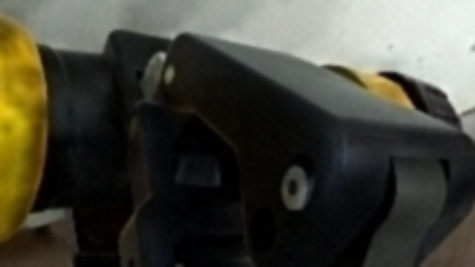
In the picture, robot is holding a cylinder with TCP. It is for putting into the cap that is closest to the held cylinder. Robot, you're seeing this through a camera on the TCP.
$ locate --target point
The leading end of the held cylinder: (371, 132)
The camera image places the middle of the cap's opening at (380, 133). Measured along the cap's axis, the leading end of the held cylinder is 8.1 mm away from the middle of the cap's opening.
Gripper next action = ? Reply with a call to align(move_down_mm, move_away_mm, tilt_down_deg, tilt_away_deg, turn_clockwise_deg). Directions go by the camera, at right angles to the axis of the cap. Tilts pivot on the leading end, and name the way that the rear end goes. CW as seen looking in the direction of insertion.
align(0.0, 2.4, -4, 3, 0)
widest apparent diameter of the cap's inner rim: 115 px
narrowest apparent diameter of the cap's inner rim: 87 px
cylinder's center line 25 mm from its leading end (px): (327, 131)
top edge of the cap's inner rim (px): (387, 76)
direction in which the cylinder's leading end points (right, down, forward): [0.75, 0.06, 0.65]
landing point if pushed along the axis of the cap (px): (384, 134)
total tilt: 5.2°
